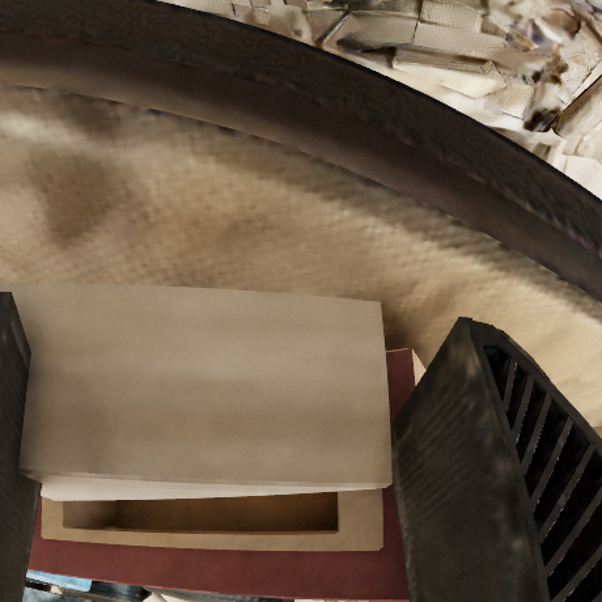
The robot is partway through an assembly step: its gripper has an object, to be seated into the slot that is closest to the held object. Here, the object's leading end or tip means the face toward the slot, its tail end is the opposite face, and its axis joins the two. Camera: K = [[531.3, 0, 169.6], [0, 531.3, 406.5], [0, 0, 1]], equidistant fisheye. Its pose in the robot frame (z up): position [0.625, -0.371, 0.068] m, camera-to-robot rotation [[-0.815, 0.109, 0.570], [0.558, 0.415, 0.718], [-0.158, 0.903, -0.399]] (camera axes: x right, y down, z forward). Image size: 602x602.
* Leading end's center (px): (180, 424)
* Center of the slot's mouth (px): (177, 472)
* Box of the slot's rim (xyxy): [62, 393, 338, 534]
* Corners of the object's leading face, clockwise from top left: (63, 389), (380, 302), (392, 487), (53, 500)
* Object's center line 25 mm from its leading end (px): (50, 389)
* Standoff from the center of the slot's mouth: 28 mm
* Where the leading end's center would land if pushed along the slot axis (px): (256, 444)
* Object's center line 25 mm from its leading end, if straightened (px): (68, 396)
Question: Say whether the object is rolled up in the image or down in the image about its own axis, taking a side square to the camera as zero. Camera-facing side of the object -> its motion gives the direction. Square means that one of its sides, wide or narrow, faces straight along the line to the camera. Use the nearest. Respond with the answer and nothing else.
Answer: Up
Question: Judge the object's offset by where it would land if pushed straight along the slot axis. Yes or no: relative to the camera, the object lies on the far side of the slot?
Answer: No
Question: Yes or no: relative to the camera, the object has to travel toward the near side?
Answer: No
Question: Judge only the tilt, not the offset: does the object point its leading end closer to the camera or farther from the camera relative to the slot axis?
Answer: Closer
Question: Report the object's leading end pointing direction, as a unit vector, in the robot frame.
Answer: [-0.16, 0.97, -0.20]
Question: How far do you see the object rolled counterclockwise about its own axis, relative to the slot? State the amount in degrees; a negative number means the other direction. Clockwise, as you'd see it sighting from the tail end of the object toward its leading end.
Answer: 0
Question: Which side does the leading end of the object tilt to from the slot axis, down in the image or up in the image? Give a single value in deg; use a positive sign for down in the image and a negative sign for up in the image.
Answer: 1
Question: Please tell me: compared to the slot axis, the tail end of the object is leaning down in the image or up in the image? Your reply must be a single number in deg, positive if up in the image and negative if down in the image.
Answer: 1
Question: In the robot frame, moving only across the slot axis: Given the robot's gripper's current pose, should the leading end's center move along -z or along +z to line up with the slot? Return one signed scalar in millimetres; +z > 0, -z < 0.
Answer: 5
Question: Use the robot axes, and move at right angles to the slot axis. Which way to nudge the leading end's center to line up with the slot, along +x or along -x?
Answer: +x
